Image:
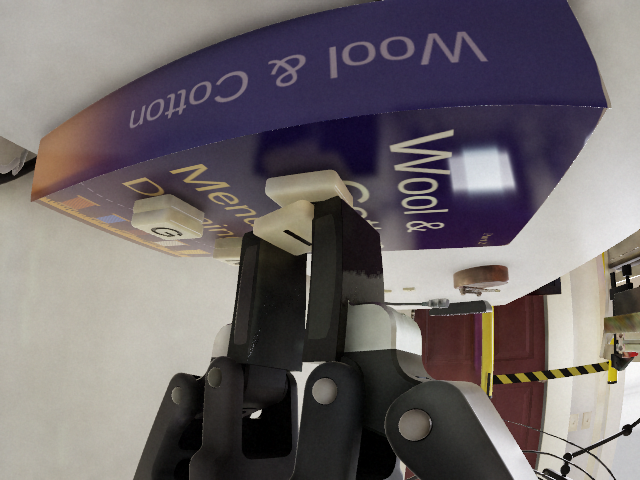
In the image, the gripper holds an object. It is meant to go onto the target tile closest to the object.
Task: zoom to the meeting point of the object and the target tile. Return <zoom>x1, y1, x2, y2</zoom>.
<zoom>210, 140, 370, 300</zoom>
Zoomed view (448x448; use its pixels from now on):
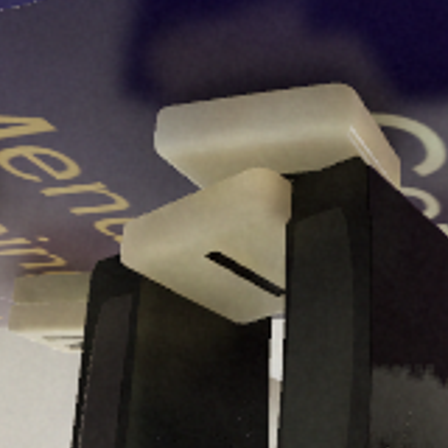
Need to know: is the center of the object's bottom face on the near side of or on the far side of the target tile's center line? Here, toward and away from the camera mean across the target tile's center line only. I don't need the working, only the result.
far side
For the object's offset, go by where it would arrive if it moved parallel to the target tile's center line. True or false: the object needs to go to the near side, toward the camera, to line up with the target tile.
True
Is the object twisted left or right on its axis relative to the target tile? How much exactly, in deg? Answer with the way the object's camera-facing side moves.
18 deg left
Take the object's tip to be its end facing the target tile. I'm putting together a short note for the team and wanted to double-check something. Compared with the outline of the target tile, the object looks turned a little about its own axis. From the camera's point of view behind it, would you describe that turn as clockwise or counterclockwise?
Counterclockwise
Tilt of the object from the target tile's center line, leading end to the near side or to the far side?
far side
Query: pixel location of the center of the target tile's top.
(282, 178)
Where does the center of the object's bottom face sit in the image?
(251, 236)
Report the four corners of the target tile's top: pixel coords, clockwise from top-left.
(145, 150), (349, 124), (405, 205), (232, 219)
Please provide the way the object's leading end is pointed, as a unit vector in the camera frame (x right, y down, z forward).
[0.02, -0.89, 0.45]
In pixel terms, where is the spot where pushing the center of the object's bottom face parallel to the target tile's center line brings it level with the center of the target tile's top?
(253, 199)
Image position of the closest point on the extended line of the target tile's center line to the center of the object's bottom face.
(280, 217)
